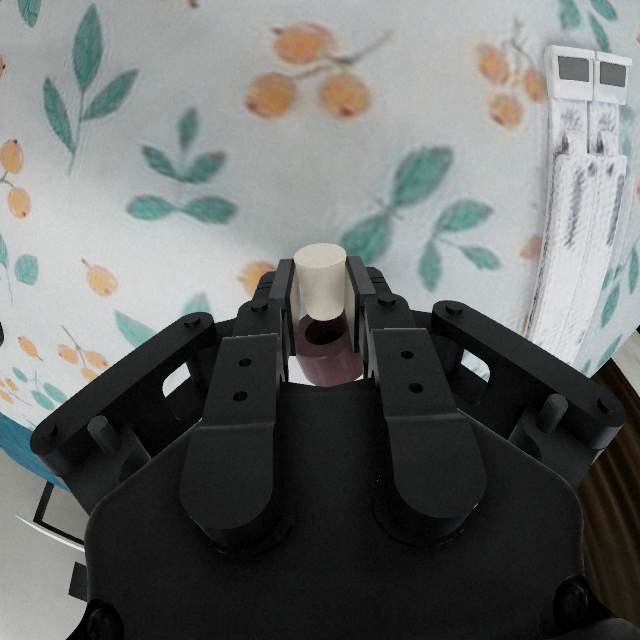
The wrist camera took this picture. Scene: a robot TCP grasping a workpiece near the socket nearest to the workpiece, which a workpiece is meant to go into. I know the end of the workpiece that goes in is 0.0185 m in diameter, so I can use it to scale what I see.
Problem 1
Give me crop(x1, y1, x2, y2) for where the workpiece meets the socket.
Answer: crop(240, 240, 380, 380)
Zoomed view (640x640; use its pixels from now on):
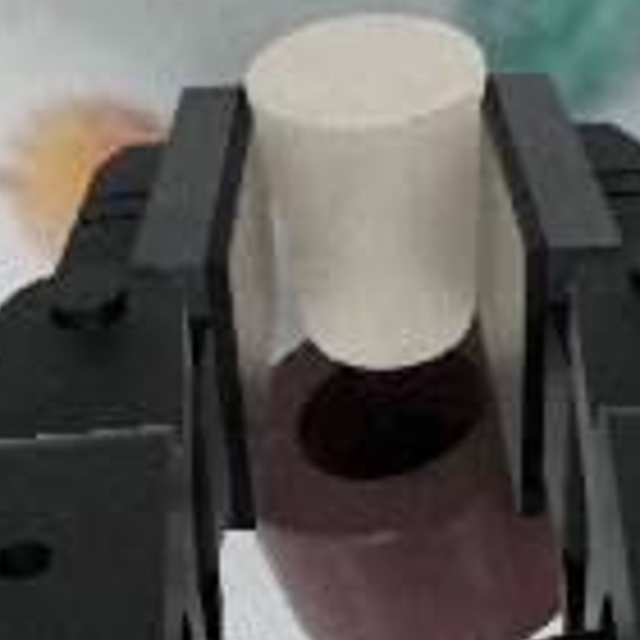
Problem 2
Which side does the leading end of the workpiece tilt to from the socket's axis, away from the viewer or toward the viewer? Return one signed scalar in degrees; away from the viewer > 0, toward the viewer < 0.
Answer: 3.7
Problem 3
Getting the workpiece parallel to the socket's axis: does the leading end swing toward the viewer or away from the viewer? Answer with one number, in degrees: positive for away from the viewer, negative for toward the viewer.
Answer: -3.7
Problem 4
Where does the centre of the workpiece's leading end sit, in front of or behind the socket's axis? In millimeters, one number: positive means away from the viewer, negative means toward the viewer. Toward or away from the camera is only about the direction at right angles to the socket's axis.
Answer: 0.6
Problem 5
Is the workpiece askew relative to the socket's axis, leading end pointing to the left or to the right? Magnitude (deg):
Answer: 10.6° left
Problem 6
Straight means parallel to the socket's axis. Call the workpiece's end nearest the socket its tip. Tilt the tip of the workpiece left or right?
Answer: Right
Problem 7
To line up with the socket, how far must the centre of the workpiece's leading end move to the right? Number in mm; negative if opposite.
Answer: -2.8
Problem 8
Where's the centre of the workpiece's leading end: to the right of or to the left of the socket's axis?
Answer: Right
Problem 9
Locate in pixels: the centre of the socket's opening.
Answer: x=390, y=409
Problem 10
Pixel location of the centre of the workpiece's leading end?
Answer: x=389, y=317
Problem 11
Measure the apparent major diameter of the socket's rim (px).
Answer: 200
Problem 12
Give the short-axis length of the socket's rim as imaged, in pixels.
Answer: 124
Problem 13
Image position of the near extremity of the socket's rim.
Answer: x=411, y=471
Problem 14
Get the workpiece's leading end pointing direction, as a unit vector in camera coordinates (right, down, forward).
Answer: [0.09, 0.77, 0.64]
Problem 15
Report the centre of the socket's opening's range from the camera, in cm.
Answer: 13.9 cm
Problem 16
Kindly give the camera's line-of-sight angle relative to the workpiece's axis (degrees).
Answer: 52.3
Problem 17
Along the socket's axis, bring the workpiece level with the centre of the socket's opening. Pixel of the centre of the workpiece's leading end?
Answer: x=416, y=395
